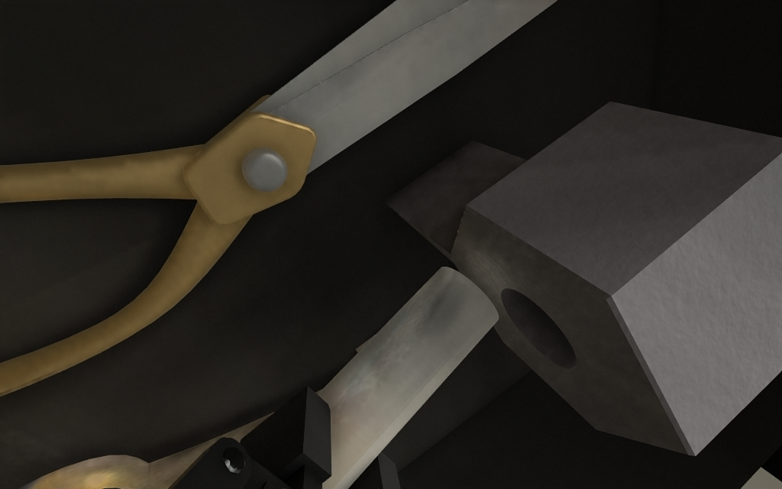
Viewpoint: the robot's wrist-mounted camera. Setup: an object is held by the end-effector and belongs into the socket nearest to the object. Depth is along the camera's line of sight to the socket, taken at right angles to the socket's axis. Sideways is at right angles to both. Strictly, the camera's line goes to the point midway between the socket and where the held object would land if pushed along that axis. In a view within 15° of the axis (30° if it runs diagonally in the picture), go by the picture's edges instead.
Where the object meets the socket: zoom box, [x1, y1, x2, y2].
[270, 79, 680, 489]
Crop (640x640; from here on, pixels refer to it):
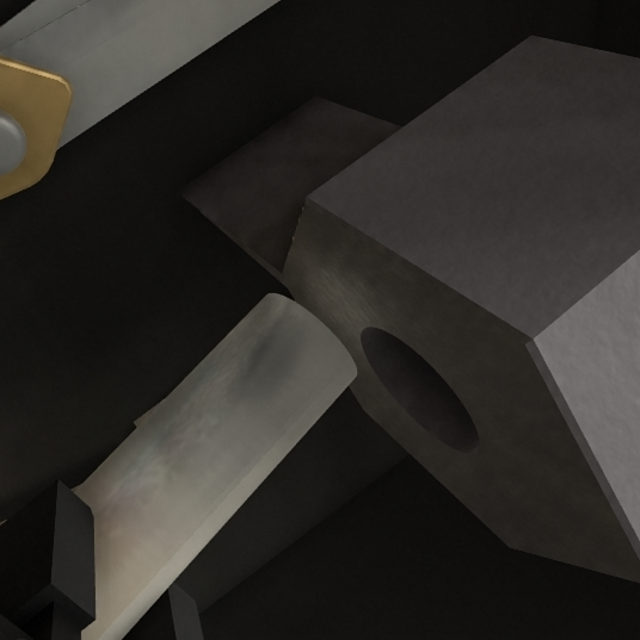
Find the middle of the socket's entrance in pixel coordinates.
(415, 389)
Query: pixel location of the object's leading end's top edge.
(266, 295)
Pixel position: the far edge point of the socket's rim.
(393, 398)
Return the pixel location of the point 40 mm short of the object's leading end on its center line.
(122, 535)
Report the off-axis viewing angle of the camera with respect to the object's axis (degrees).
75 degrees
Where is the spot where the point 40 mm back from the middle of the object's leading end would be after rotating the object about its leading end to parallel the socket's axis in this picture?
(95, 499)
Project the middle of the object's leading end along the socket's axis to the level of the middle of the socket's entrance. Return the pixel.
(335, 315)
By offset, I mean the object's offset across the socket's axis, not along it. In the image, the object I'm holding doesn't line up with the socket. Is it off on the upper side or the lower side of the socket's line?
upper
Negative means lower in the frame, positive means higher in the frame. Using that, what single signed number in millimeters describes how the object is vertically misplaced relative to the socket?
+15.0 mm
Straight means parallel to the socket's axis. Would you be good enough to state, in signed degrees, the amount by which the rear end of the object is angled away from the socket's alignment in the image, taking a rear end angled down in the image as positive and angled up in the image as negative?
+9°
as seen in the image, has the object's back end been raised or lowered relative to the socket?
it's been lowered.
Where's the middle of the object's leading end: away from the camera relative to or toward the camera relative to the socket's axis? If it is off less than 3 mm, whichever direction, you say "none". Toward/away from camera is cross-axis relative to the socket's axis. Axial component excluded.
away
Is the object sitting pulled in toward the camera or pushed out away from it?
Pushed out away from the camera, 5.6 mm.
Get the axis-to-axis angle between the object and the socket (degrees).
9 degrees
